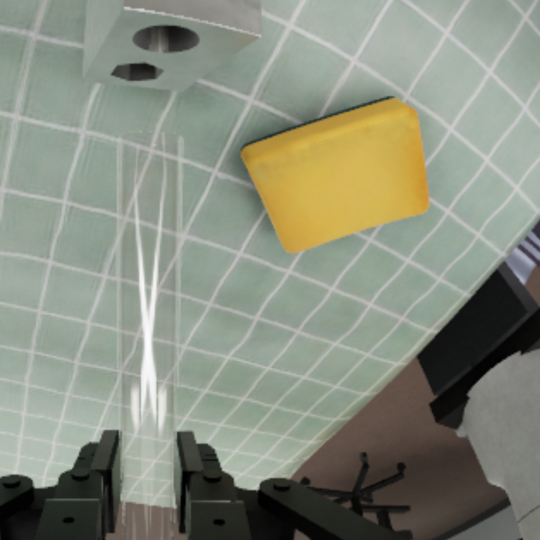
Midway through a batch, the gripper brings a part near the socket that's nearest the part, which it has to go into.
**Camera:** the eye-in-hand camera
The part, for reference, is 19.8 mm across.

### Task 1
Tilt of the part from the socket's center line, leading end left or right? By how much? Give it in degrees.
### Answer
0°
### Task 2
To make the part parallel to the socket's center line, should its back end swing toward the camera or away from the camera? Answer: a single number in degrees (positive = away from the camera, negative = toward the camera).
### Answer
-1
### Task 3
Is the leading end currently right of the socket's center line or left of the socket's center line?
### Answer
Left
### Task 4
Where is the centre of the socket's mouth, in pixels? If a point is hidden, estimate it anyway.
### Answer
(166, 39)
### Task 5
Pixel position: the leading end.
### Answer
(150, 137)
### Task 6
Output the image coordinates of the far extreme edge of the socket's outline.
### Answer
(165, 52)
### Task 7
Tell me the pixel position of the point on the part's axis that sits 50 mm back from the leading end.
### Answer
(148, 295)
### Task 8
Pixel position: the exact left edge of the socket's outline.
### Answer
(132, 39)
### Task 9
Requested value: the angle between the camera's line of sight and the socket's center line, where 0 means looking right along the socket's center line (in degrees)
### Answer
63°
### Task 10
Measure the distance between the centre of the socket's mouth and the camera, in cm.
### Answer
14.7 cm
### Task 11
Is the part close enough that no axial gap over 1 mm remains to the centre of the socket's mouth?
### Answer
No
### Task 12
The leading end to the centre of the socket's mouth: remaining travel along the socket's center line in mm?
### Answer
33.9 mm
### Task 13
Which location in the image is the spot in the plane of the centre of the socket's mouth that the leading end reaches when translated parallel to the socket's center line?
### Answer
(152, 42)
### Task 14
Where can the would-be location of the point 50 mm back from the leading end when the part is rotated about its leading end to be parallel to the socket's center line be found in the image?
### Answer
(149, 296)
